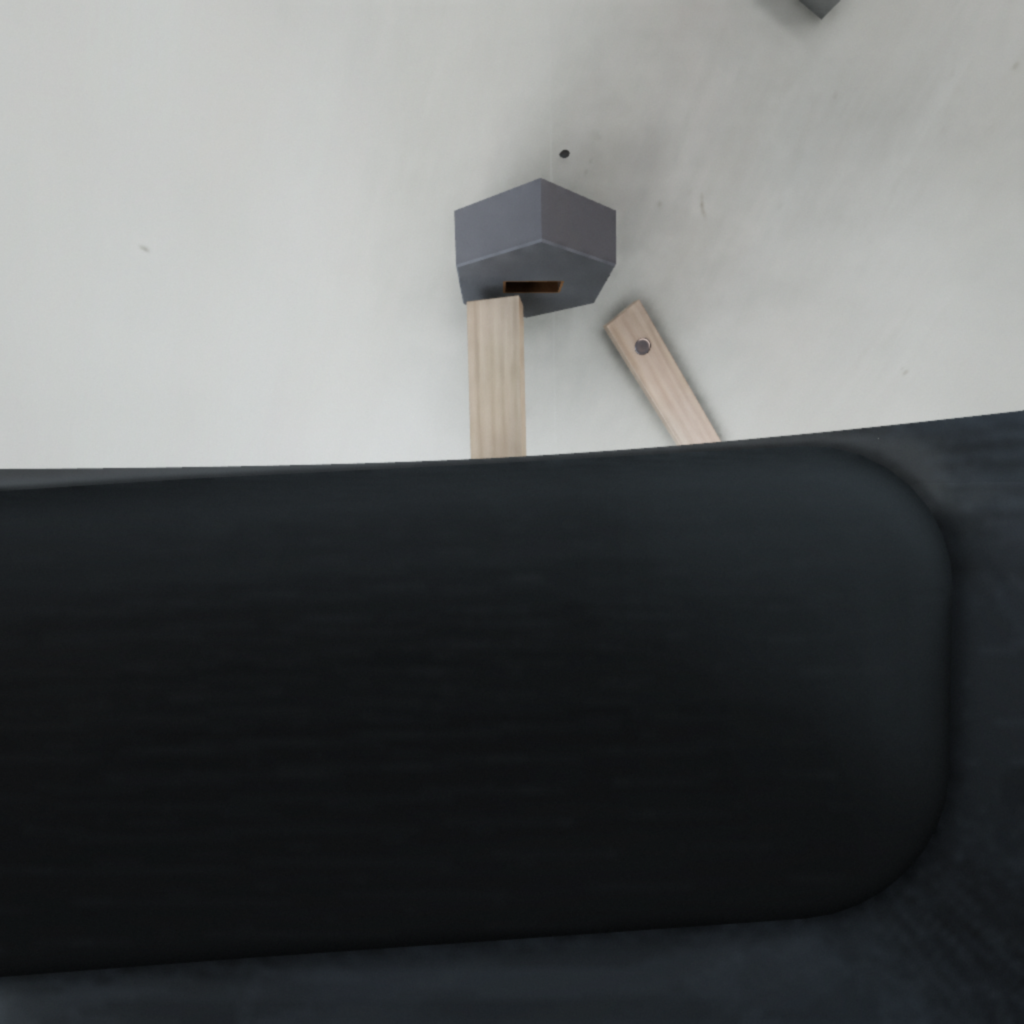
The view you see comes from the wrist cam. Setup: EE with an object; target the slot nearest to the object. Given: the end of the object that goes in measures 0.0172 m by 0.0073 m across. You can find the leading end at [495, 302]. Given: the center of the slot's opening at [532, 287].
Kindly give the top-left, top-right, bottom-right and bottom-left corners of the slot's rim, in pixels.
[505, 281], [561, 281], [557, 292], [505, 292]

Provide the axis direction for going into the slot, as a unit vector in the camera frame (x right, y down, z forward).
[-0.02, -1.00, -0.09]

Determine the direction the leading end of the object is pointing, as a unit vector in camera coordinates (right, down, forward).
[-0.03, -1.00, -0.03]

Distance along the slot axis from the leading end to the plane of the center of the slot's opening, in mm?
6.3 mm

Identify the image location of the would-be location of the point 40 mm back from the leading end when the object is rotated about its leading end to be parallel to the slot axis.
[498, 428]

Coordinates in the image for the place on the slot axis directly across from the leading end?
[532, 307]

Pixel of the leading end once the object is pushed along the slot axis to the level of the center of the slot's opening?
[494, 282]

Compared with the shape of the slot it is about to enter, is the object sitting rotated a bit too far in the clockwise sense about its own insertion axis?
No

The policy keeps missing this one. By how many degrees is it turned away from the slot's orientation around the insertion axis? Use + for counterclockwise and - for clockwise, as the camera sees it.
14°

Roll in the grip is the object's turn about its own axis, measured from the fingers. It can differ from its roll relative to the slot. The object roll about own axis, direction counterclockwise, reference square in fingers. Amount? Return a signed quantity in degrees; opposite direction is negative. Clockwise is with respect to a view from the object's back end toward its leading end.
13

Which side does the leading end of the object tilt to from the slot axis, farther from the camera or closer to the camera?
Farther

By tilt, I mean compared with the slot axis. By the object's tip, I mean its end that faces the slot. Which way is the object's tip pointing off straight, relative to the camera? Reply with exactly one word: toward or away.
away

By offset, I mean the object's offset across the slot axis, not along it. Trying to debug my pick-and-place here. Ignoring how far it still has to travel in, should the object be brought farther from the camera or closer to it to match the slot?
Farther

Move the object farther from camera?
Yes

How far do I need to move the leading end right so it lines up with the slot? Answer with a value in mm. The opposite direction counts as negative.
12.3

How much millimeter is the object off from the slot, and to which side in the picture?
12.3 mm to the left

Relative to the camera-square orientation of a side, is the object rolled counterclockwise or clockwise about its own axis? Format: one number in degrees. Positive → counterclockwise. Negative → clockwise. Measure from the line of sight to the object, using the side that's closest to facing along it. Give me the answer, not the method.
13

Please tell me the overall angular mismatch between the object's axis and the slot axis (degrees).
3°
